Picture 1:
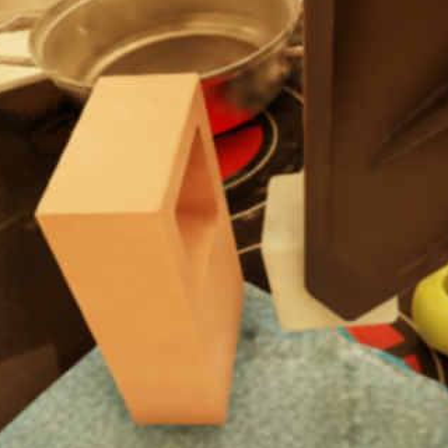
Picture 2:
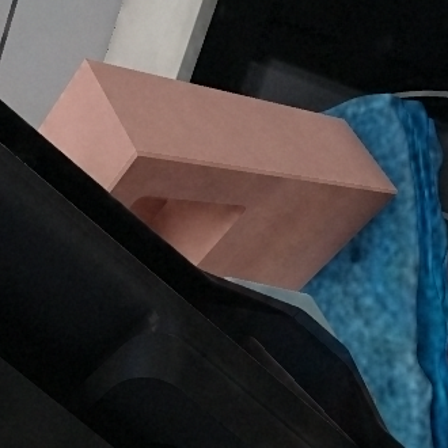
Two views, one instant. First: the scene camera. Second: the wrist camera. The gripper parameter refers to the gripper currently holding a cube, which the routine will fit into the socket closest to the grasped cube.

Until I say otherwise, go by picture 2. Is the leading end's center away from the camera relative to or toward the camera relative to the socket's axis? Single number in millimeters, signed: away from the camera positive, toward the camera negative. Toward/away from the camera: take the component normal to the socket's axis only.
9.2

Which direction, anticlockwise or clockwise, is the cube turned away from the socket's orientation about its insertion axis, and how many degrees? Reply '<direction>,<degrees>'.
clockwise,6

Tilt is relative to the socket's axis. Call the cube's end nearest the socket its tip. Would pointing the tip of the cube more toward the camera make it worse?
No
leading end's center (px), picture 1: (274, 252)
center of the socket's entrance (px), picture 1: (199, 211)
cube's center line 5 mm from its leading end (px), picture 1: (298, 250)
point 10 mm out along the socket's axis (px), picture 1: (248, 210)
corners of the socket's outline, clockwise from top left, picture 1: (198, 121), (218, 210), (199, 303), (173, 213)
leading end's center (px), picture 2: (224, 326)
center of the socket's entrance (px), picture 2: (154, 252)
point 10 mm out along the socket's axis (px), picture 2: (178, 298)
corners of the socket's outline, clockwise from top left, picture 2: (140, 194), (249, 206), (166, 299), (57, 299)
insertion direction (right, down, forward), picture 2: [-0.41, -0.74, 0.53]
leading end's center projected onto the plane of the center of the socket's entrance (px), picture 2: (189, 262)
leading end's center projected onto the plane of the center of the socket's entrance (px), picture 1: (206, 253)

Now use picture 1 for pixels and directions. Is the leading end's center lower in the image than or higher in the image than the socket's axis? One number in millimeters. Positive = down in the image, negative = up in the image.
8.5

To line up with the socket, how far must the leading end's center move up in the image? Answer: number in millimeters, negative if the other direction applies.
8.5
